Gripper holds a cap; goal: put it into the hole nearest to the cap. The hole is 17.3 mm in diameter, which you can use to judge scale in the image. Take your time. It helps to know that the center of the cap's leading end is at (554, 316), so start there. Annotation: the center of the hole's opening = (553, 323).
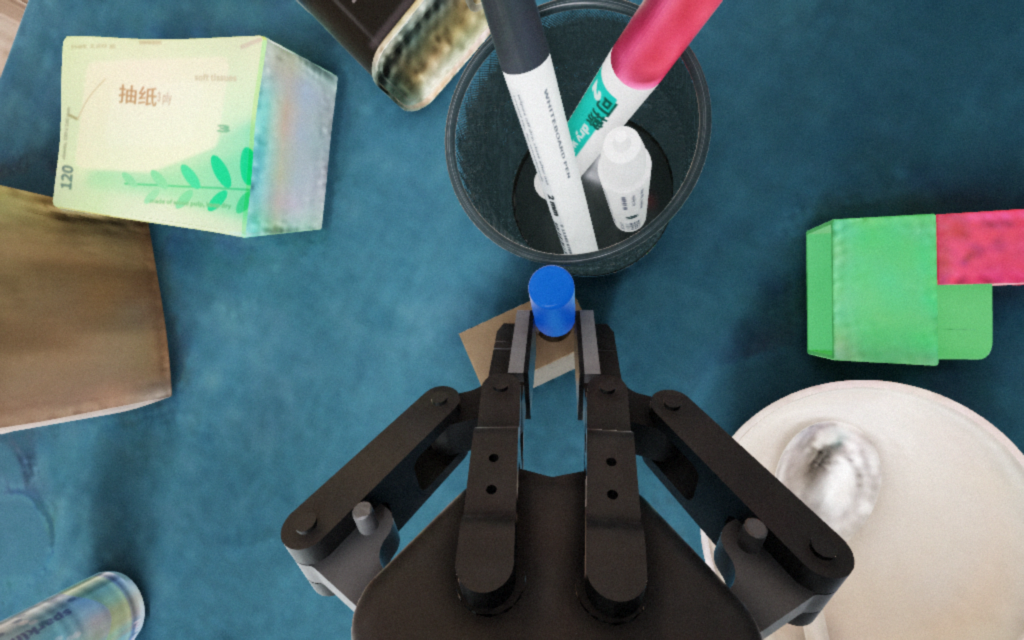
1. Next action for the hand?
Tilt the cap's rear end 5° away from the camera, pivoting on its leading end. Shift the cap 1 mm left and 6 mm away from the camera. Then push it straight in.
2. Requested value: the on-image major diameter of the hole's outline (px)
38 px
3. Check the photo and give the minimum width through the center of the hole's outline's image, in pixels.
36 px
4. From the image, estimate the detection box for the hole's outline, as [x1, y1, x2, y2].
[534, 305, 572, 341]
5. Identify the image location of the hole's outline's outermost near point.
(555, 342)
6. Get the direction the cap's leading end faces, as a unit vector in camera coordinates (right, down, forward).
[0.11, 0.22, 0.97]
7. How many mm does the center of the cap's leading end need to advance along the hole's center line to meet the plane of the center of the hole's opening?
27 mm
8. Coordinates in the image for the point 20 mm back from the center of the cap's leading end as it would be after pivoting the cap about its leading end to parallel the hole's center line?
(553, 299)
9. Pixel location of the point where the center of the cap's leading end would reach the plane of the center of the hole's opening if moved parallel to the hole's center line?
(556, 335)
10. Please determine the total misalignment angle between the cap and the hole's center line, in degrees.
5°
